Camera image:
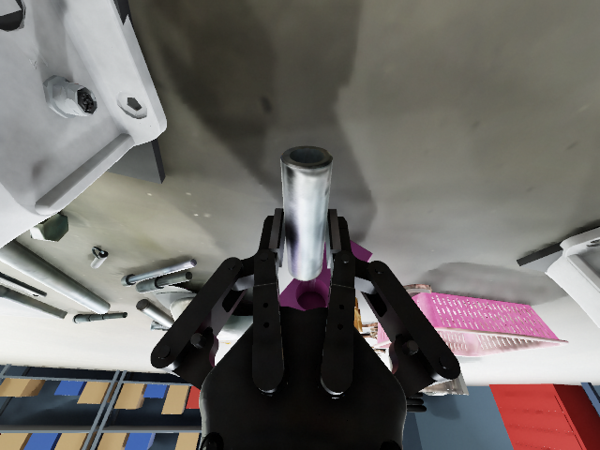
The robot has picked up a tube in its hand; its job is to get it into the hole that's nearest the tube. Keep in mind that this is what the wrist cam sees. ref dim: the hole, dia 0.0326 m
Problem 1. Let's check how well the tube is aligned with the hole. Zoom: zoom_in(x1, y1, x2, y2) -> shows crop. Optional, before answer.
zoom_in(220, 180, 410, 370)
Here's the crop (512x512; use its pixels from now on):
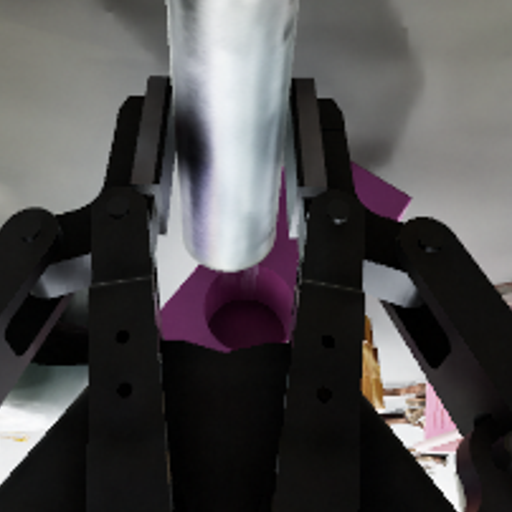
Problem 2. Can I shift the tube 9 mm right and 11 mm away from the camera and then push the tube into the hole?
No. That move goes the wrong way. Tilt the tube's tail end 12° towards the camera, pivoting on its leading end. Shift the tube 9 mm right and 11 mm towards the camera. Then slide it straight in.
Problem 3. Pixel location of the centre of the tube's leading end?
[228, 233]
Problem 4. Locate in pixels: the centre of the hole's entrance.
[249, 307]
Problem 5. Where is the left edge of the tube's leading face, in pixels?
[181, 230]
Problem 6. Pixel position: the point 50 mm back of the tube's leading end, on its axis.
[230, 116]
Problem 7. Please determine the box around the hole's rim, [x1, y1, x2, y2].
[203, 264, 295, 354]
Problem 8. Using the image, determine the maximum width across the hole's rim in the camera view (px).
93 px
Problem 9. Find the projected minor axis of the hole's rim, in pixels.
89 px
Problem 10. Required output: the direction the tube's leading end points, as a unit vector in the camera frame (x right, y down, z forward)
[0.00, 0.75, 0.66]
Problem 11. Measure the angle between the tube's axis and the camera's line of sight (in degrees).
38°
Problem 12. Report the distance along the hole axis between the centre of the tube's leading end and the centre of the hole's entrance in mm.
Unclear at this size: probably 27 to 50 mm. A closer look would settle it.
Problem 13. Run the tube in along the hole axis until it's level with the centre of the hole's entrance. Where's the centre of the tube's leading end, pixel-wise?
[226, 275]
